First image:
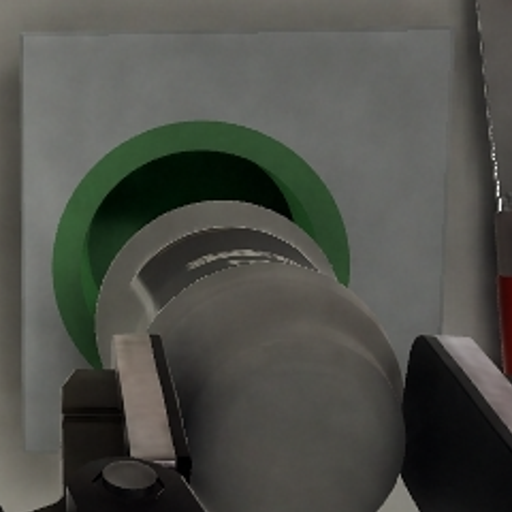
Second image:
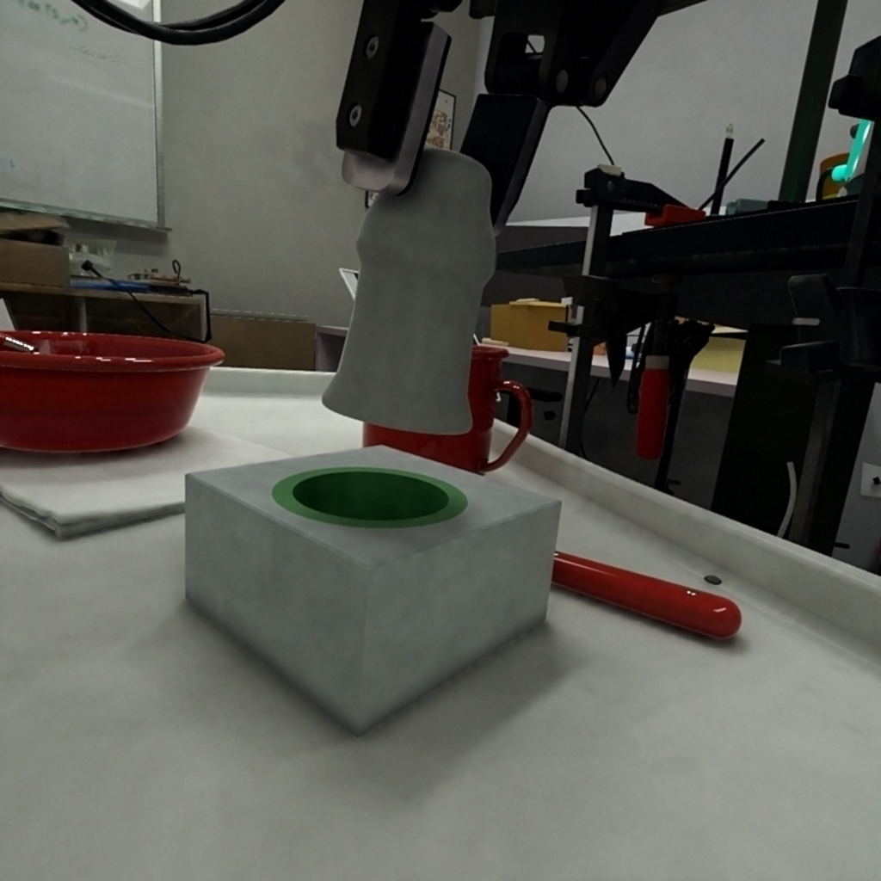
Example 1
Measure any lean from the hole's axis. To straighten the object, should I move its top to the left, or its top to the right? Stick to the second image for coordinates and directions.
Top to the left
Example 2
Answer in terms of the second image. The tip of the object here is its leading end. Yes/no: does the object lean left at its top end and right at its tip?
no
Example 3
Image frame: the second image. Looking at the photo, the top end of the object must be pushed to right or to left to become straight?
left
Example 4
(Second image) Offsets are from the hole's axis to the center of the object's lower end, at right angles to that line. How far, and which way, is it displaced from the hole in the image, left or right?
5.8 mm right
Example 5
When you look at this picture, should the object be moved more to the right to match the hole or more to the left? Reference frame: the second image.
left
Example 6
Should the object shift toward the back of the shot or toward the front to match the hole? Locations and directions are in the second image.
Toward the back
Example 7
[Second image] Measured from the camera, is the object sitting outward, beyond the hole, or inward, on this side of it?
Inward
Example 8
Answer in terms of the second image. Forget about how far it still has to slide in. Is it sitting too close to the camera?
Yes
